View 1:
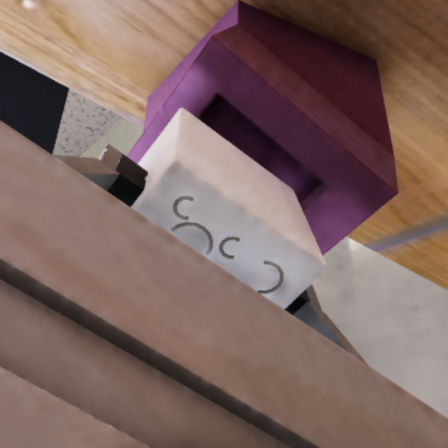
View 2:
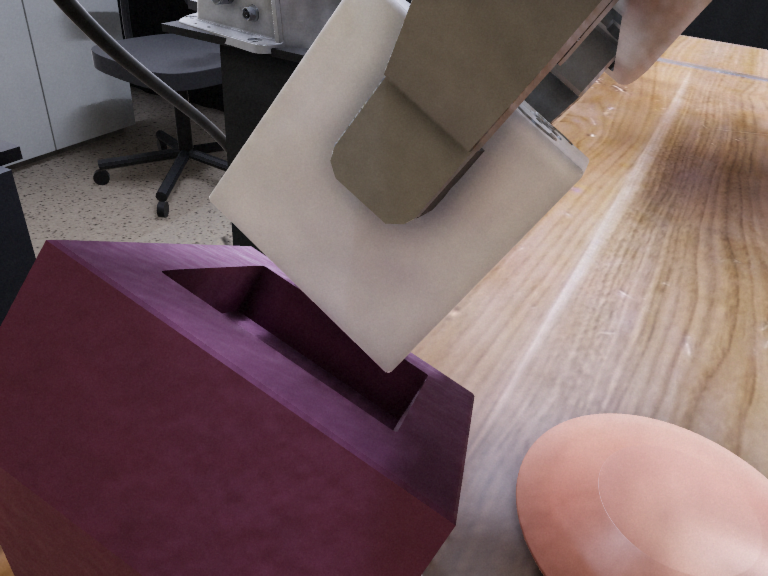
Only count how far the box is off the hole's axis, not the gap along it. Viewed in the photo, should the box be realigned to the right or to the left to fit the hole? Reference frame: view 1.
Right
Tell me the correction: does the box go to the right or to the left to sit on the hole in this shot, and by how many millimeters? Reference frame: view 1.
To the right, 8.3 millimeters
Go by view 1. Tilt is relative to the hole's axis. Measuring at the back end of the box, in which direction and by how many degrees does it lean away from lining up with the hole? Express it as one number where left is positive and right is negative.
-18°
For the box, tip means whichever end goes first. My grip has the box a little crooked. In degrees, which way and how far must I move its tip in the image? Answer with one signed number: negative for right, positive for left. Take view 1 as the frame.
-18°
